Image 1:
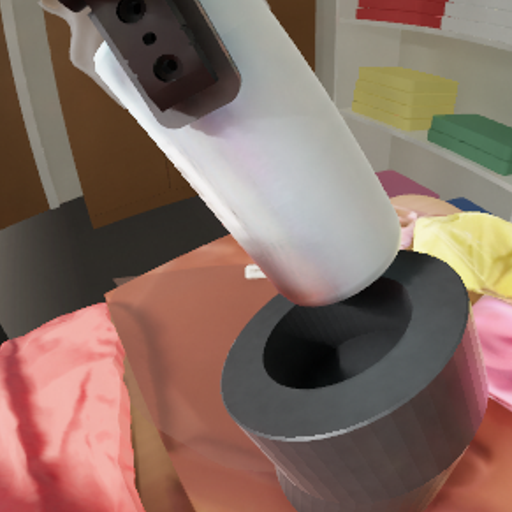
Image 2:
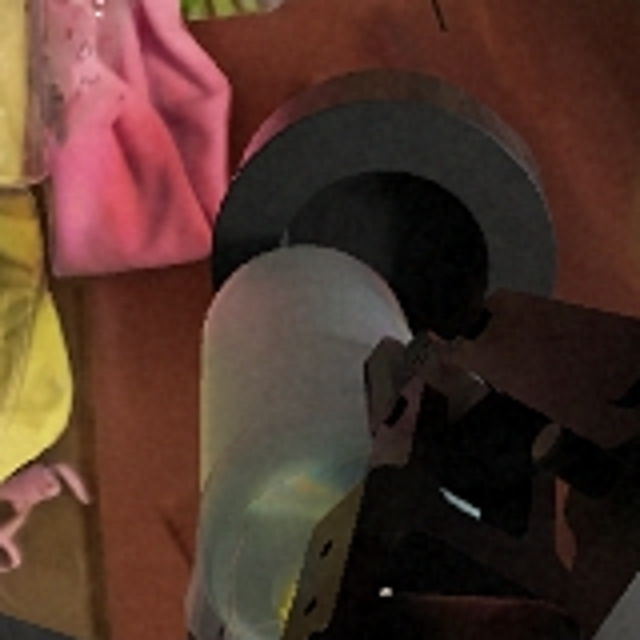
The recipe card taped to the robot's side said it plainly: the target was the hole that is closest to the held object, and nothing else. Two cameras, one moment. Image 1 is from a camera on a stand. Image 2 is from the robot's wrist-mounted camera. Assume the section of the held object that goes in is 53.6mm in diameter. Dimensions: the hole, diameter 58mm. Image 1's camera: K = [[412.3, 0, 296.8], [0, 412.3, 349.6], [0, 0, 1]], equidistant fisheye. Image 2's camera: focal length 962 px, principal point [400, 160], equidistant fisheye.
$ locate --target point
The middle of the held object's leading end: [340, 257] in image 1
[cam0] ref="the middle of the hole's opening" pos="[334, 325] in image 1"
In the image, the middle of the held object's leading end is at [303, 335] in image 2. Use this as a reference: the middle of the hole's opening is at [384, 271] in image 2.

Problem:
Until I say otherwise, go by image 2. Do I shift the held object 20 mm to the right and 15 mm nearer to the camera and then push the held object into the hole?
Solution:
No. Tilt the held object's rear end 8.2 deg to the left and 5.1 deg further from the camera, pivoting on its leading end. Then make that move, and slide it straight in.
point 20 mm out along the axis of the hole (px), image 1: [309, 281]
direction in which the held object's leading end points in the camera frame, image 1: [0.52, 0.56, 0.64]
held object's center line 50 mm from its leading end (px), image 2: [320, 422]
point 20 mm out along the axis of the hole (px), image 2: [384, 302]
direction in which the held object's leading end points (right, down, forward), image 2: [-0.17, -0.21, 0.96]
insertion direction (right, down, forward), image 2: [-0.02, -0.29, 0.96]
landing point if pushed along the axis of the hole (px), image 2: [306, 315]
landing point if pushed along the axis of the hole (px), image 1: [352, 282]
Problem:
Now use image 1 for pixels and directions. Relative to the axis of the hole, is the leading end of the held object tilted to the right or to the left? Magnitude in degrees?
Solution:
right, 5.9 deg
